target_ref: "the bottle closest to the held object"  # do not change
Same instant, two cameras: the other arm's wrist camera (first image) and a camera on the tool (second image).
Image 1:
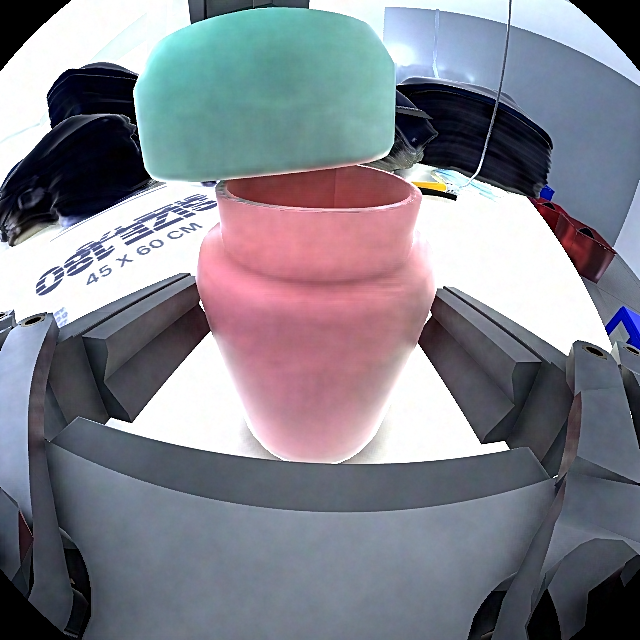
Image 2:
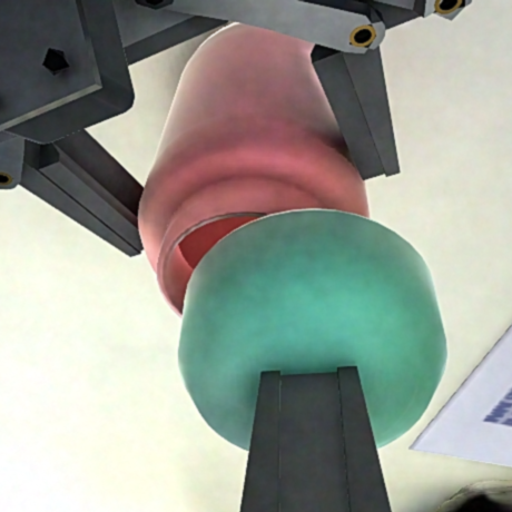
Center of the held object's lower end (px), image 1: (267, 146)
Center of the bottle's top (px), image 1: (318, 177)
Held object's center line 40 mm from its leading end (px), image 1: (259, 22)
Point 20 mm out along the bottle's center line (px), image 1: (321, 107)
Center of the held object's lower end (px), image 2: (307, 307)
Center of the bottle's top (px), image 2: (248, 282)
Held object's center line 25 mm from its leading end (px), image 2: (309, 367)
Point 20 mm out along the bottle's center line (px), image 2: (244, 329)
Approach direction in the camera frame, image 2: [0.06, -0.72, 0.70]
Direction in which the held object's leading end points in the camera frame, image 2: [0.05, -0.67, 0.74]
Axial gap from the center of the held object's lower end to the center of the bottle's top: 8 mm
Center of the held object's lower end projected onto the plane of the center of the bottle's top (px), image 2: (307, 289)
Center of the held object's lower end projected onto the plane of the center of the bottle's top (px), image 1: (267, 170)

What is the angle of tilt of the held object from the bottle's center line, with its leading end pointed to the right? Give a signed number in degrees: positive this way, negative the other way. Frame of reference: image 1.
2.5

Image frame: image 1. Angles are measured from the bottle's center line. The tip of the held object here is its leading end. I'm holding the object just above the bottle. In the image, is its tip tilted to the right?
Yes

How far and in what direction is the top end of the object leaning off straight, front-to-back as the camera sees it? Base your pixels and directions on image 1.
3.1° toward the camera

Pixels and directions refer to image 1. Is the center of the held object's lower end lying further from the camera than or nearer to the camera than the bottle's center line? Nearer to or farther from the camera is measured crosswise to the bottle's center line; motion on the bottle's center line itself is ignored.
Further

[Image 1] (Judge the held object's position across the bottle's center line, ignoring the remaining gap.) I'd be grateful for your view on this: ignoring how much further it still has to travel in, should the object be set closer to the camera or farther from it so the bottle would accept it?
closer

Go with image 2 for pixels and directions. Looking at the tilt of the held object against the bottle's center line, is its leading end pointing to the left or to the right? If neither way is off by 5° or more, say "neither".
neither

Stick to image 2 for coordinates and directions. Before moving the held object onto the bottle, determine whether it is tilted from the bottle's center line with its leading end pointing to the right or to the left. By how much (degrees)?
Left, 0.6°
